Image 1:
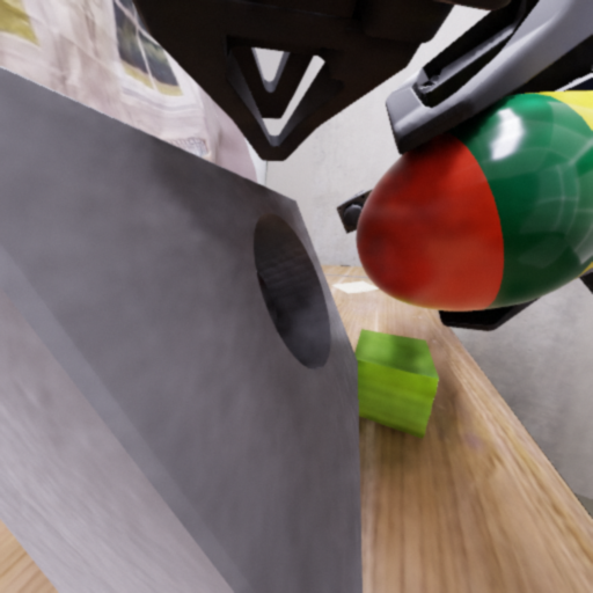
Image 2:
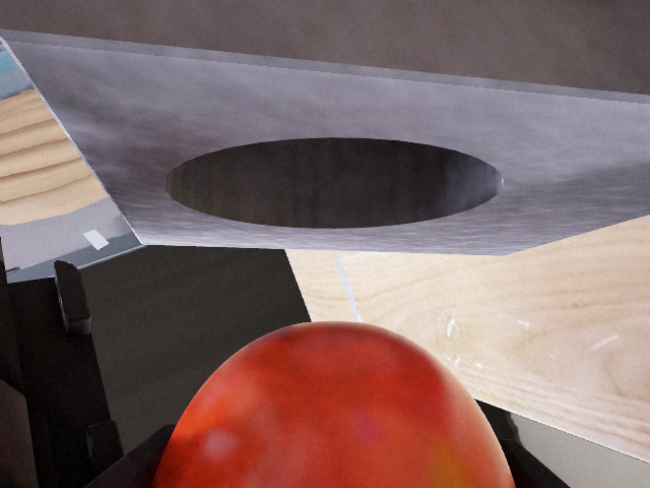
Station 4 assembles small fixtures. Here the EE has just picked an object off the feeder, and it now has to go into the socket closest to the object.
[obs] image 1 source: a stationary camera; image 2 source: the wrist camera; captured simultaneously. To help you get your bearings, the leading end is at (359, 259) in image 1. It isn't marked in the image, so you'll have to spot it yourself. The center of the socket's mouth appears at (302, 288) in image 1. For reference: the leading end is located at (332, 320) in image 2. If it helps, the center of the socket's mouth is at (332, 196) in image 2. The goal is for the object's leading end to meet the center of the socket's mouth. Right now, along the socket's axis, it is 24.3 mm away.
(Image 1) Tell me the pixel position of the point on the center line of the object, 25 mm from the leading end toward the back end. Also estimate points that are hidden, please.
(429, 234)
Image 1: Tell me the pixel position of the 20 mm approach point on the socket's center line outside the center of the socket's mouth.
(350, 272)
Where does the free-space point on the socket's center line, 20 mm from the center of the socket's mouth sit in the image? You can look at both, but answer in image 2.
(333, 299)
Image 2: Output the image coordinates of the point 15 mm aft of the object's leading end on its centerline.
(333, 411)
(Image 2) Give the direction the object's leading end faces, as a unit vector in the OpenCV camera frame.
[0.00, -0.98, 0.17]
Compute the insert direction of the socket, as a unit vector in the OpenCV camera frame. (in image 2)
[0.00, -0.99, 0.17]
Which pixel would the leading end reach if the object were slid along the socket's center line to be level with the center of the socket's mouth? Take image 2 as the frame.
(332, 183)
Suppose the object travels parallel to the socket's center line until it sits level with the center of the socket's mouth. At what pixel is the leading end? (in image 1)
(305, 279)
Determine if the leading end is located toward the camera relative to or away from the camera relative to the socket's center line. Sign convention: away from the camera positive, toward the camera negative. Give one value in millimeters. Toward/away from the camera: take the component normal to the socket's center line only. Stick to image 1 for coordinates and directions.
8.1
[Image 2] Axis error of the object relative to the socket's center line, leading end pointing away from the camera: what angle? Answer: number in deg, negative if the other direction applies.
0.3
